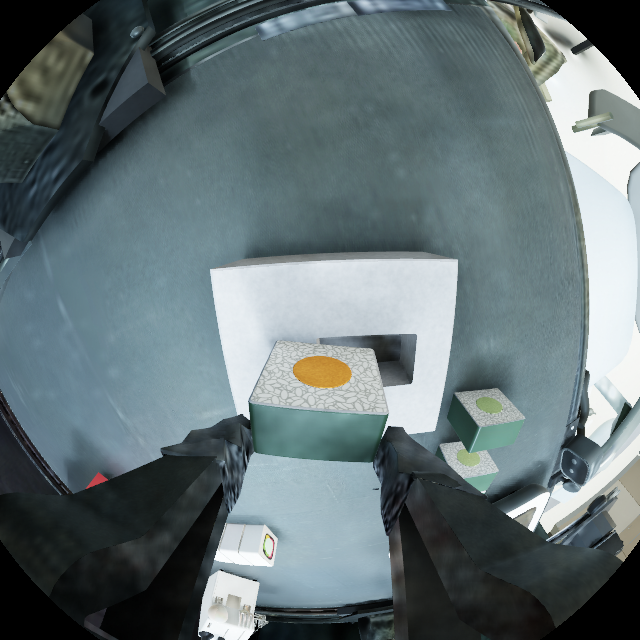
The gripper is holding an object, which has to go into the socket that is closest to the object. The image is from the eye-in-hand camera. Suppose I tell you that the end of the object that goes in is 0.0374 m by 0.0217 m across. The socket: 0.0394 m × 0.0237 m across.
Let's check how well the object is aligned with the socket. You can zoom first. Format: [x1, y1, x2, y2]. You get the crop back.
[160, 260, 470, 570]
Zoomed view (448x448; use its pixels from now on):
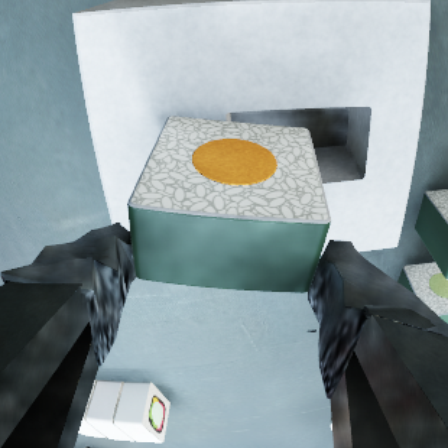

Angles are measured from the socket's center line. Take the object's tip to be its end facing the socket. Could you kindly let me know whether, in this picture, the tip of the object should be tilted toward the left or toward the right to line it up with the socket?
The tip should be tilted toward the left.

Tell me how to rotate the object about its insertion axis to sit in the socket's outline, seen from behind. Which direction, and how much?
Counterclockwise, 7 degrees

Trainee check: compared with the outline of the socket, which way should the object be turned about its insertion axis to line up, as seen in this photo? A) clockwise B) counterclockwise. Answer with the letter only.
B

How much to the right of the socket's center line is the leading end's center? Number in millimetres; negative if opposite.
-17.7

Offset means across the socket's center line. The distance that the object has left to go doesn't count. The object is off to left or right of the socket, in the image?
Left

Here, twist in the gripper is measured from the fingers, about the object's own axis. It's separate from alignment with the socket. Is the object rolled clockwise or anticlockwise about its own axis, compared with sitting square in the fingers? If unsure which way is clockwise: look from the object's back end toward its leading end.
anticlockwise

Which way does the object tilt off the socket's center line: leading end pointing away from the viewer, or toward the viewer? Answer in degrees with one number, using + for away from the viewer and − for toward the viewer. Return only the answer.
-4

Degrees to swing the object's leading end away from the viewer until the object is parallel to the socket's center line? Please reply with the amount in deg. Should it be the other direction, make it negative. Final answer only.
4

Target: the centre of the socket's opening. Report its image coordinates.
[300, 148]

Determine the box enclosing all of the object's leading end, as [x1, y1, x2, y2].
[167, 114, 309, 190]

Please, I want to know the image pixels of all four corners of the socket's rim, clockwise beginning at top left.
[225, 111], [372, 105], [364, 180], [230, 188]

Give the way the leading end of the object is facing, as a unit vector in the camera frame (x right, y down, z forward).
[0.05, -0.37, 0.93]

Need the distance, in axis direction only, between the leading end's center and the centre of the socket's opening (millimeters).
1.1

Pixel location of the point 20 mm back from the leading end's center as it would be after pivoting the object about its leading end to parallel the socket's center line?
[233, 196]

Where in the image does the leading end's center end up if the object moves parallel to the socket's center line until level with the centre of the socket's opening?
[235, 153]

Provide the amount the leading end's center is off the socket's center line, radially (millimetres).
17.8
